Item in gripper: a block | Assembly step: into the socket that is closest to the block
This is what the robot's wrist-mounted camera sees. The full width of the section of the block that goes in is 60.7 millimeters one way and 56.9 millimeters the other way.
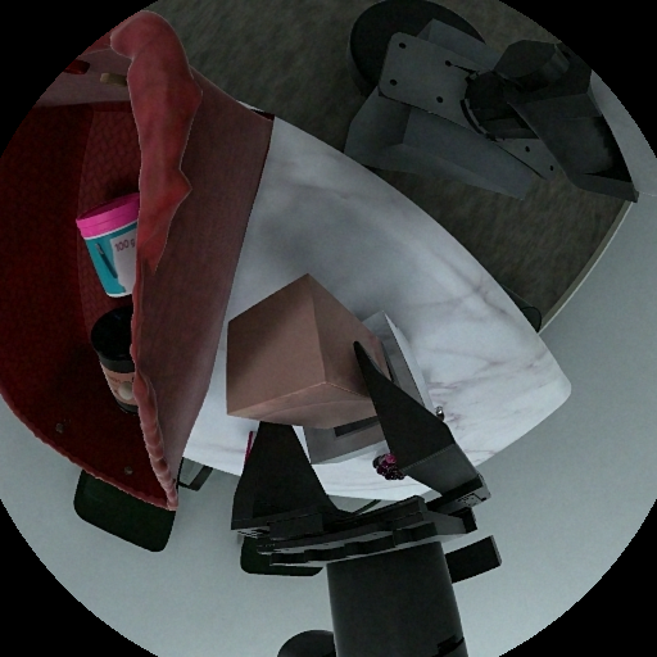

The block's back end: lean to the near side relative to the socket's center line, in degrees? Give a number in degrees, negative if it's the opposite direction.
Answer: 1
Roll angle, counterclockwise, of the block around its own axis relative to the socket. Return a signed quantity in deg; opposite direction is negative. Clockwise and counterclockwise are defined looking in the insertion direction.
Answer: -6
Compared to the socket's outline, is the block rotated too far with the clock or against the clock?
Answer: with
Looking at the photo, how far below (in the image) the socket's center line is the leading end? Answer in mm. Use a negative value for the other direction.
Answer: -2.9
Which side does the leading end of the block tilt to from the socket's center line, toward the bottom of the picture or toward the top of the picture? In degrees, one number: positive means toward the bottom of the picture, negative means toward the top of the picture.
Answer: -1
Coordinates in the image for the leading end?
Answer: [353, 385]
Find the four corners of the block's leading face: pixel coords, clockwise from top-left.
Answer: [316, 365], [379, 339], [398, 408], [326, 429]
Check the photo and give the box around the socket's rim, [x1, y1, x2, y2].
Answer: [320, 345, 405, 437]
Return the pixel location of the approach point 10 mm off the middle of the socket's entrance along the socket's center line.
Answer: [353, 389]
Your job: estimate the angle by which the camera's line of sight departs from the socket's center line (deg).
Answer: 28
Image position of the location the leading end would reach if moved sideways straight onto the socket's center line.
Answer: [352, 388]
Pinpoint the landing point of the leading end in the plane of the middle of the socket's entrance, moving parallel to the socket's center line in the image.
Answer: [359, 388]
